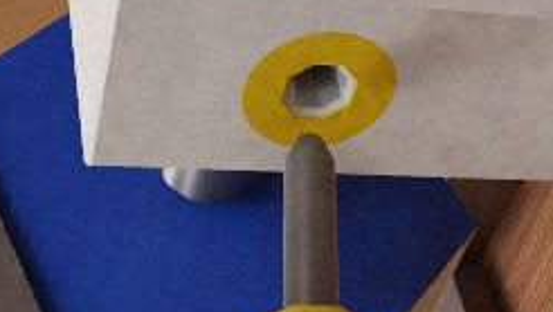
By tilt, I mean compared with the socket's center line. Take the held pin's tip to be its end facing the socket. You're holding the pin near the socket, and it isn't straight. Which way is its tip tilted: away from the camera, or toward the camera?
toward
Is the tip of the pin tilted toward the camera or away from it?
toward
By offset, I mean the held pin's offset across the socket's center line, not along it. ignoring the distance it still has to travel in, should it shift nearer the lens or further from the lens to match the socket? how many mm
nearer the lens, 0.9 mm
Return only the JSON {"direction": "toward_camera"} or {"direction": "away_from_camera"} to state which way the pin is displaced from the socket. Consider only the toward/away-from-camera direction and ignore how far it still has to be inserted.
{"direction": "away_from_camera"}
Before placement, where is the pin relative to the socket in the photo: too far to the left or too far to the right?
It's too far to the left.
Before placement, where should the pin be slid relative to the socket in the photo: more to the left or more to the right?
It should be slid more to the right.
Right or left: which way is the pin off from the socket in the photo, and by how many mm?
Left, 3.7 mm
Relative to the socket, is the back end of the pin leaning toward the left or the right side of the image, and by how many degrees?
Toward the left side, 10.9 degrees
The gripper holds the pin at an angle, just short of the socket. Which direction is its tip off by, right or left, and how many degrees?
Right, 10.9 degrees
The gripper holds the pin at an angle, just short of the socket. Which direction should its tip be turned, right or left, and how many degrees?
Left, 10.9 degrees
